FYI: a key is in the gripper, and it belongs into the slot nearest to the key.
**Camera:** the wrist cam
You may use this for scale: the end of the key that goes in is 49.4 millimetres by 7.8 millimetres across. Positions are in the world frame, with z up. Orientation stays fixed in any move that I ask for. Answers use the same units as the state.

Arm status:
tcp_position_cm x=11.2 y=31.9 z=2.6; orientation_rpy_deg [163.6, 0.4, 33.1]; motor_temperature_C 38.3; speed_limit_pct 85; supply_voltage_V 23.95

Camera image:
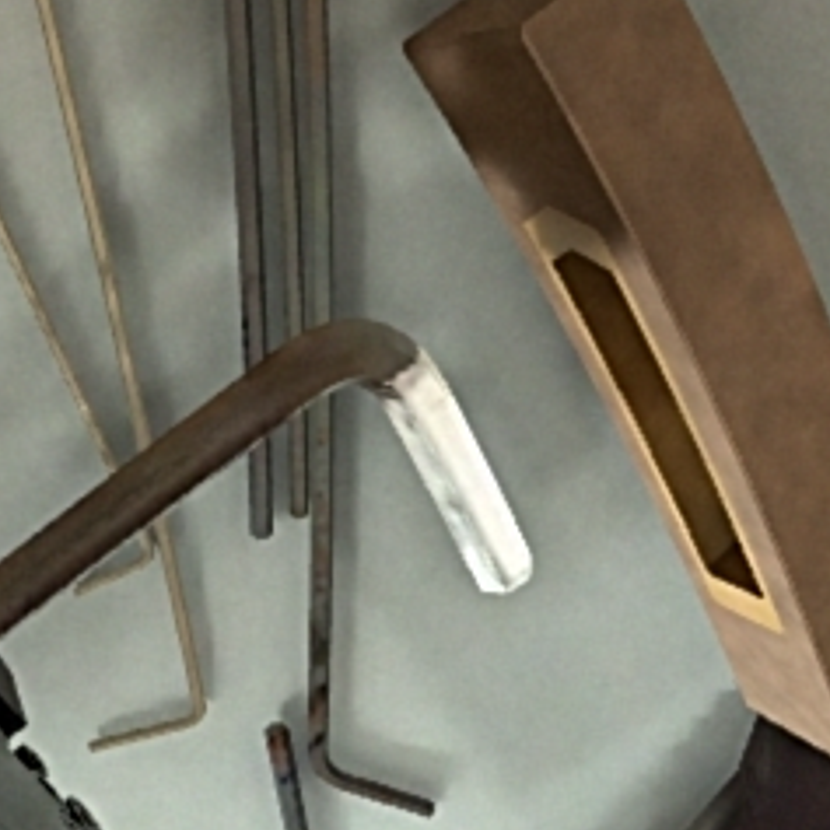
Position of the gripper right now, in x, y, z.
x=11.2 y=31.9 z=2.6
